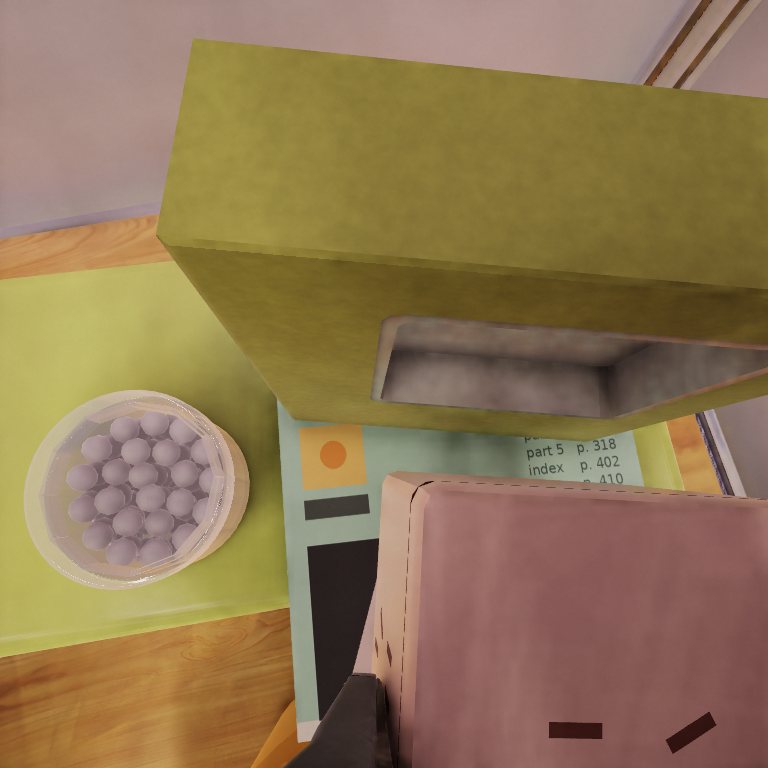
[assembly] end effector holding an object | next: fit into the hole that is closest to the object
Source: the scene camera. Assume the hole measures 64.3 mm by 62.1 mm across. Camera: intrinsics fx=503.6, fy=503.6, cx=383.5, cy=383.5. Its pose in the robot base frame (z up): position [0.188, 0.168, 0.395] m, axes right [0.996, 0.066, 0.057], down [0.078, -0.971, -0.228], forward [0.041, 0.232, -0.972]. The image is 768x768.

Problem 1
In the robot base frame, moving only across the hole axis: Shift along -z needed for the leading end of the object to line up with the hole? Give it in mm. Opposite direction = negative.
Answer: 8
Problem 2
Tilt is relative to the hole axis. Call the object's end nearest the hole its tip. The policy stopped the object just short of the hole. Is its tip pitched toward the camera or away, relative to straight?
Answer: Its tip is pitched toward the camera.
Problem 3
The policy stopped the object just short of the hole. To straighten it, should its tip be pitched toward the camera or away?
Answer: Its tip should be pitched away from the camera.
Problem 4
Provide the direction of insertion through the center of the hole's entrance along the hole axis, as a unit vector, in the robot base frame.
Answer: [0.00, 1.00, 0.00]
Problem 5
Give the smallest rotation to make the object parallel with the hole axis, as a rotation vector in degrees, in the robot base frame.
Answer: [-5, 0, -1]
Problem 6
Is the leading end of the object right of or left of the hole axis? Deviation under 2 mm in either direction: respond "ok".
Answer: right
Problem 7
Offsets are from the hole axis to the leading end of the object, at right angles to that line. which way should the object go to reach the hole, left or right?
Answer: left
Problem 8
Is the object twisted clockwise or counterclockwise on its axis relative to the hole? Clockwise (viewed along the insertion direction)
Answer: clockwise
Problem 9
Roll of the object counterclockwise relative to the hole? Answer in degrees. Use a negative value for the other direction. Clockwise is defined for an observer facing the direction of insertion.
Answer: -2
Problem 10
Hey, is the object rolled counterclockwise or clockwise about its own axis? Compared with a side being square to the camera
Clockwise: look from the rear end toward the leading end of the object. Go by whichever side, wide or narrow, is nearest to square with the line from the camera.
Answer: clockwise
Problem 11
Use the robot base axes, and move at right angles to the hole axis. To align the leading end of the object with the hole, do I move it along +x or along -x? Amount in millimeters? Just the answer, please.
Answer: 0 mm
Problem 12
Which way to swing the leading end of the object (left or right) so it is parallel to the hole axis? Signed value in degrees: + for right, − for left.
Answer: -1
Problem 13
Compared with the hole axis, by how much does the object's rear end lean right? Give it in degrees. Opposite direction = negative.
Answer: -1
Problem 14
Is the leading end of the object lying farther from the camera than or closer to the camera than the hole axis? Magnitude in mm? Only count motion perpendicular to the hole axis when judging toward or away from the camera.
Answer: 7 mm closer
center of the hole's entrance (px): (536, 383)
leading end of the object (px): (551, 482)
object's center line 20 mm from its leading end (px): (550, 593)
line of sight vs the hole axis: 76°
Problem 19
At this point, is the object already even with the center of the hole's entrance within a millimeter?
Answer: no
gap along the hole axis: 21 mm
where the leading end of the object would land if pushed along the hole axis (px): (550, 374)
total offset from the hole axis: 8 mm
